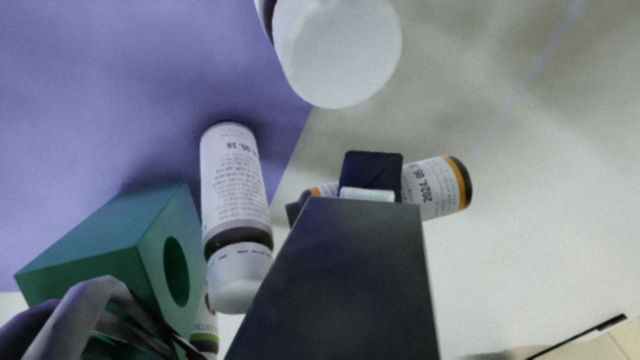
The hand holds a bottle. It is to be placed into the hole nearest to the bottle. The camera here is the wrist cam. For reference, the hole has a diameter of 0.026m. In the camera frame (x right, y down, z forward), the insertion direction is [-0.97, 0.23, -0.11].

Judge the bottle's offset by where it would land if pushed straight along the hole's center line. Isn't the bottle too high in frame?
Yes
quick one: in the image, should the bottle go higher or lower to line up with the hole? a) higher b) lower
b
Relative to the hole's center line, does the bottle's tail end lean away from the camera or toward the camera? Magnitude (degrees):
Away, 1 deg
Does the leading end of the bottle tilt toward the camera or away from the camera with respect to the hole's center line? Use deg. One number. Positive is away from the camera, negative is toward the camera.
-1
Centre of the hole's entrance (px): (177,271)
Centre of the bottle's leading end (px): (289,224)
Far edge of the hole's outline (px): (187,267)
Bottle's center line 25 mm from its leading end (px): (351,208)
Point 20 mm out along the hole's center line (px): (232,257)
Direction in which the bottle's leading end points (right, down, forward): [-0.97, 0.23, -0.12]
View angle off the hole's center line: 73 deg
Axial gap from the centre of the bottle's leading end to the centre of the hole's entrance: 43.0 mm
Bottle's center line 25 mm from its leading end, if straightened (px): (352,209)
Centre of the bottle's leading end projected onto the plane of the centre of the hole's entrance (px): (175,253)
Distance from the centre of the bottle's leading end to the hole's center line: 6.7 mm
